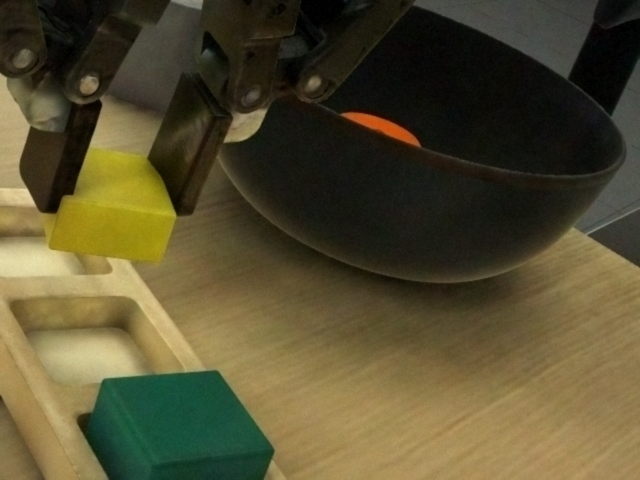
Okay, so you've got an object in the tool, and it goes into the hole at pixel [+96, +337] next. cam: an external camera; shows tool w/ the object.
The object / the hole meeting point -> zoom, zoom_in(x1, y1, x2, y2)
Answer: zoom_in(0, 160, 290, 450)
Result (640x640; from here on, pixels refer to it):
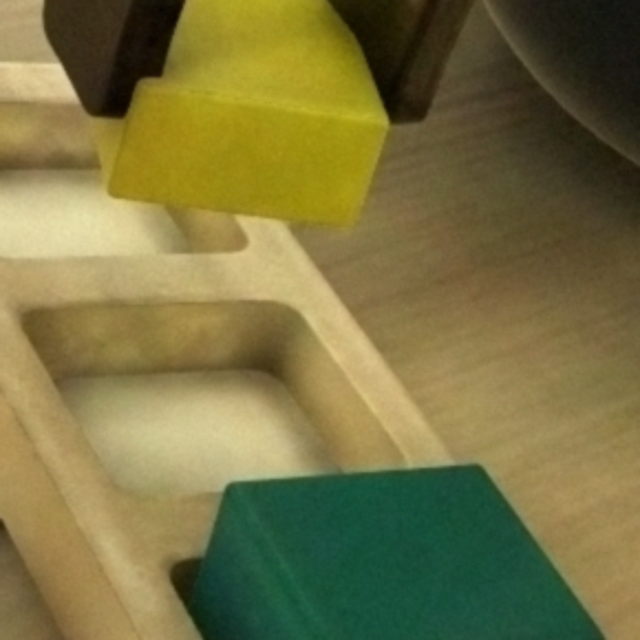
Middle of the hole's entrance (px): (213, 391)
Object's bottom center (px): (213, 148)
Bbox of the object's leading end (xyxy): [75, 65, 355, 233]
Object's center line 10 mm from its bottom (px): (233, 82)
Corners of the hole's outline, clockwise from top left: (11, 308), (294, 298), (418, 475), (121, 499)
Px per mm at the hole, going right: 8.0
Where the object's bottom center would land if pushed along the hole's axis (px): (170, 299)
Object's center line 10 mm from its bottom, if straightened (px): (231, 81)
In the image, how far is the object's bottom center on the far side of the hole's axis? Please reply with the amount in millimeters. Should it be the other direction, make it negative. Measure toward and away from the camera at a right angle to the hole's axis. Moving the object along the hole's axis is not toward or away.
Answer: 18.6
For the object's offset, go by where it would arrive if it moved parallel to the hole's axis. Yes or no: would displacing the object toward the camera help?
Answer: Yes
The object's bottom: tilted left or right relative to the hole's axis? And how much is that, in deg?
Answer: 1 degree left
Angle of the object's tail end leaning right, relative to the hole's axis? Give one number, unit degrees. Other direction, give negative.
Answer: 1
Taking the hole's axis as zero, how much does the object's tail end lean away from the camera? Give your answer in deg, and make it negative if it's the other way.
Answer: -1
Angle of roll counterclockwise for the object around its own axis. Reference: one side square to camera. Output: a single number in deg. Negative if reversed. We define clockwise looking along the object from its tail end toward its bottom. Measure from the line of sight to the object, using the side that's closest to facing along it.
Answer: 17
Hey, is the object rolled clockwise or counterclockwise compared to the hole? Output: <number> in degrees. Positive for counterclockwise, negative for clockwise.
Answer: -13
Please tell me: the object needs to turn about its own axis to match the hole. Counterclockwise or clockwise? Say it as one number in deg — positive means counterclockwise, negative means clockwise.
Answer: 13
